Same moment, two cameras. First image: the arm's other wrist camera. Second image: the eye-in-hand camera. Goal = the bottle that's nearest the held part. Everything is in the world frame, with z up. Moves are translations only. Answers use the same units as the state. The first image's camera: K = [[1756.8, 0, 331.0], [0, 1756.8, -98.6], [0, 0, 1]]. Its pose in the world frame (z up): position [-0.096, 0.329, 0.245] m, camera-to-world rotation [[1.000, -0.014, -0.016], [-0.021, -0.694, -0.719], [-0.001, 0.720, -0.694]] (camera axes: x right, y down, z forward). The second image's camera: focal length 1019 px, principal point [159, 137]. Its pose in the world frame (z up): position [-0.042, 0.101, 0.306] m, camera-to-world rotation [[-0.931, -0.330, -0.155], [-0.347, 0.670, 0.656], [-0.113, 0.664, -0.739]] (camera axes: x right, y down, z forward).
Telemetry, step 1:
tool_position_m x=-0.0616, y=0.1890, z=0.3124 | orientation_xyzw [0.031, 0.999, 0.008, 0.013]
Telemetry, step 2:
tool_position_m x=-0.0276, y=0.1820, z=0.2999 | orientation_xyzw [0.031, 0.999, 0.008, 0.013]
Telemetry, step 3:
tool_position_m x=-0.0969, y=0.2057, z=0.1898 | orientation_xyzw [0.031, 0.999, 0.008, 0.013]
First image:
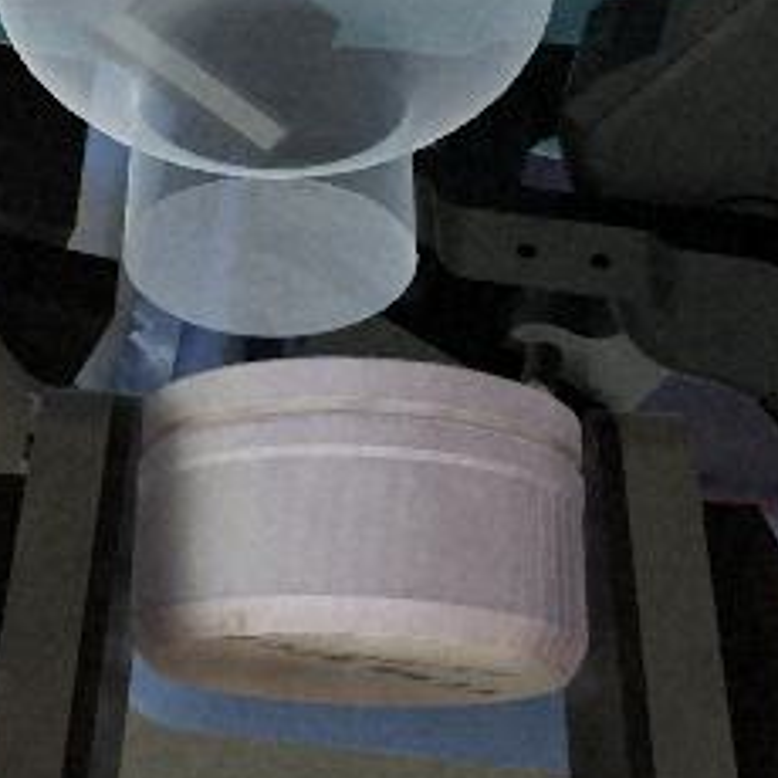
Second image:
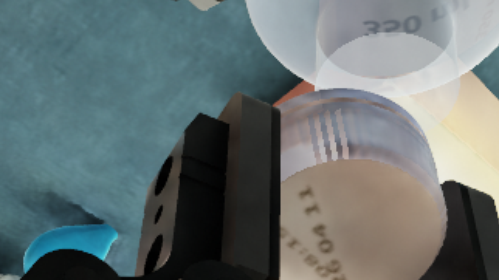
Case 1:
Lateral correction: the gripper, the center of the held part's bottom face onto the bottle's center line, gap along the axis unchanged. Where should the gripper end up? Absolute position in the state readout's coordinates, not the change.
x=-0.1045, y=0.1989, z=0.1898
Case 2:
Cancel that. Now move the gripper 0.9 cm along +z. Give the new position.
x=-0.0969, y=0.2057, z=0.1988
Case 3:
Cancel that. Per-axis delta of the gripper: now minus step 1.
x=-0.0353, y=0.0167, z=-0.1226
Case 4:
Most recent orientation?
[0.031, 0.999, 0.008, 0.013]
